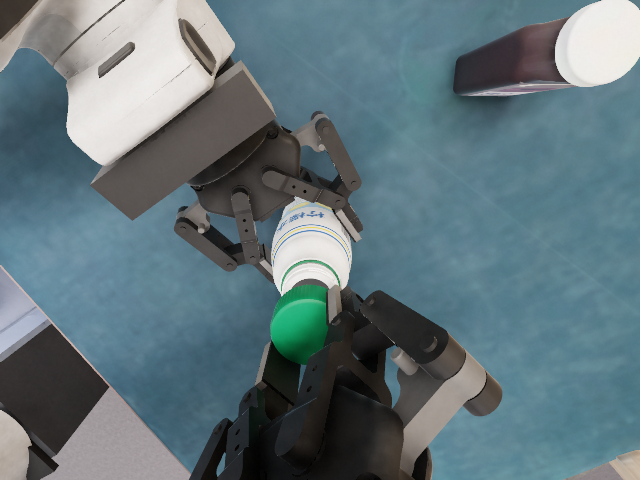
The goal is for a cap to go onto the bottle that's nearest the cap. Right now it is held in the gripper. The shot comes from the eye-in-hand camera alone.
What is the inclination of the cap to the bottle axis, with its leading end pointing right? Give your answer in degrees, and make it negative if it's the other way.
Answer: 2
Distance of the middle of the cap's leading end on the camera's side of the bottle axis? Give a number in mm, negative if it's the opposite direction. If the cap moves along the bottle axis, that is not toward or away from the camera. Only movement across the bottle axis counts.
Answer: -7
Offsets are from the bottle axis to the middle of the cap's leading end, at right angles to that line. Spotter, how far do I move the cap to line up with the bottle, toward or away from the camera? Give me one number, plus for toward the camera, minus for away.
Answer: +7 mm
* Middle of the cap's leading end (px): (310, 317)
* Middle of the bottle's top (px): (310, 298)
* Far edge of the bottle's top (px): (309, 324)
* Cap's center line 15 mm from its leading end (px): (308, 331)
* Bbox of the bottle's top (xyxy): [281, 271, 339, 323]
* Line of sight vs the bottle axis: 26°
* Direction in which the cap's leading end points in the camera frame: [0.03, -0.30, 0.95]
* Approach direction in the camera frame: [-0.01, -0.30, 0.95]
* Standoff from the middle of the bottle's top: 11 mm
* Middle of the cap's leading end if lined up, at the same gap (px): (310, 307)
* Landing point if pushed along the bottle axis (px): (310, 308)
